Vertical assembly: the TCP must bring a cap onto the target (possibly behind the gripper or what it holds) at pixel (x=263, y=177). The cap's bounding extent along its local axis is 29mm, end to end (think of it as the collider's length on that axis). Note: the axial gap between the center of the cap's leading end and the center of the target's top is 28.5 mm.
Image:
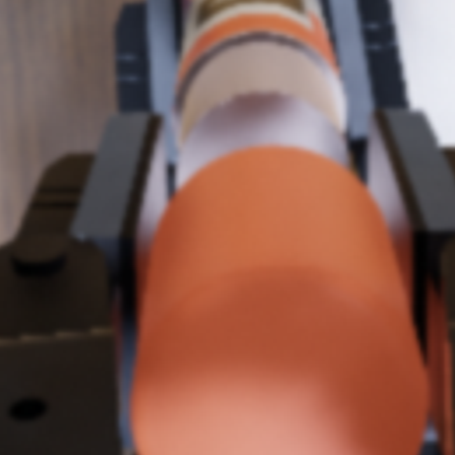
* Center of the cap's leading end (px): (271, 261)
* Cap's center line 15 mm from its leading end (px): (276, 332)
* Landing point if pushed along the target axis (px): (265, 164)
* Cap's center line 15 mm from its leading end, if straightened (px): (276, 331)
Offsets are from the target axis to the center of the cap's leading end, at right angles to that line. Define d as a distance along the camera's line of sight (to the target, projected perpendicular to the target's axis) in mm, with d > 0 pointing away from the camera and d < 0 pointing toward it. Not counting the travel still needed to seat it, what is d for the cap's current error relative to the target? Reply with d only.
-2
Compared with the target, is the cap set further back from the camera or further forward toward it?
Further forward
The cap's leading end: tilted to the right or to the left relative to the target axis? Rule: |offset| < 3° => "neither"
neither
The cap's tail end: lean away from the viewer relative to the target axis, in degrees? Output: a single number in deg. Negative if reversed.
0
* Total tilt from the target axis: 0°
